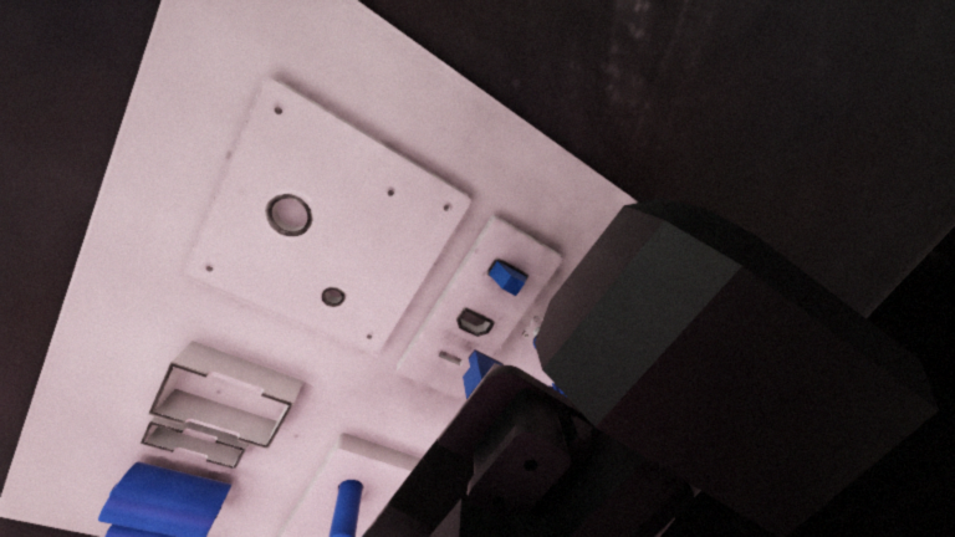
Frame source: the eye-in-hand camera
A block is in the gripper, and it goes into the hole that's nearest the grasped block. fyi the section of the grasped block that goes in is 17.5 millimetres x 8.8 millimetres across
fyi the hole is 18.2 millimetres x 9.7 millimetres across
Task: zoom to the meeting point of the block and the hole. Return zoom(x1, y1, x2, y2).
zoom(420, 260, 560, 400)
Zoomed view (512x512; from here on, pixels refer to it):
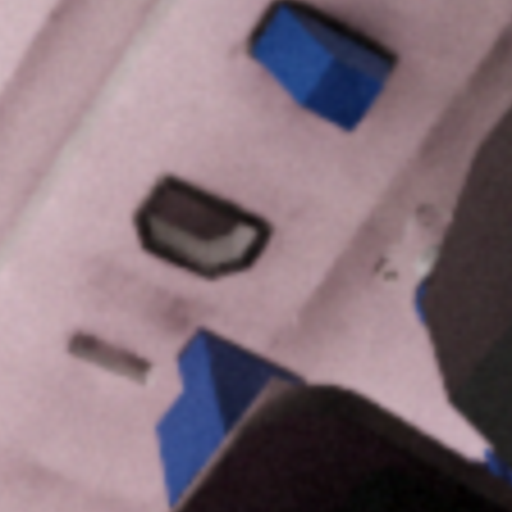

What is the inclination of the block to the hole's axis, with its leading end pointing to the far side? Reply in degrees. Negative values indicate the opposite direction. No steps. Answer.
0

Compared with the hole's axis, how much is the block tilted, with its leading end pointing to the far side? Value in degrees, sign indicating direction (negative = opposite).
0

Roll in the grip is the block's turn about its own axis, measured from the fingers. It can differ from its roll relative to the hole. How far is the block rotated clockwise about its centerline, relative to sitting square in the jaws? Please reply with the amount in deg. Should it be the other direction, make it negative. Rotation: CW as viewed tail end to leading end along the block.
1

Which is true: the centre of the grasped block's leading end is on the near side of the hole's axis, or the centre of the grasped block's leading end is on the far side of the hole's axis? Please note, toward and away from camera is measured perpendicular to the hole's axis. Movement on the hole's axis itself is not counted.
Near side

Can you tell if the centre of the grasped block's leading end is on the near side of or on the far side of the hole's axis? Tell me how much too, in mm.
5.6 mm to the near side
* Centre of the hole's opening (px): (198, 231)
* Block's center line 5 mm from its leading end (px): (240, 399)
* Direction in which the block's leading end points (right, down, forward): [-0.14, -0.38, 0.91]
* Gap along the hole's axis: 47.3 mm
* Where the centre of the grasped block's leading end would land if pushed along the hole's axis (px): (189, 203)
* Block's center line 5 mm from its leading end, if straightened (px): (240, 399)
